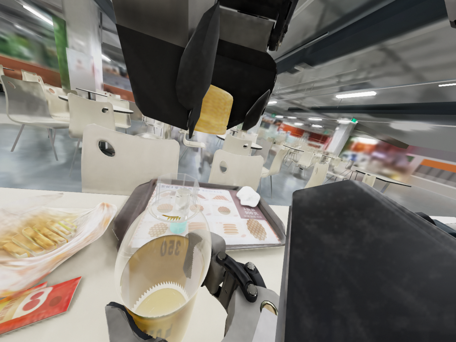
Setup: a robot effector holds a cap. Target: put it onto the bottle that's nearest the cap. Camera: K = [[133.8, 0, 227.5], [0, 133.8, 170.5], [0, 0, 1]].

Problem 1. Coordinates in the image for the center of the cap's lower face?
[196, 126]

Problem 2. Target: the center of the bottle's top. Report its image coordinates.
[179, 181]

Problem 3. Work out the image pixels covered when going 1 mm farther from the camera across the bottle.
0.9

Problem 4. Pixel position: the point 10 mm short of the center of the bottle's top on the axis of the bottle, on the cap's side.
[181, 165]

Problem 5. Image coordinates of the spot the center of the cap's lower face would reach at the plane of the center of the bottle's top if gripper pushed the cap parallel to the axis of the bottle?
[186, 183]

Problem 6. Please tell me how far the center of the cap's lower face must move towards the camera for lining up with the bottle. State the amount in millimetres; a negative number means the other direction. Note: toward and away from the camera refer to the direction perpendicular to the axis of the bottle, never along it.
-2
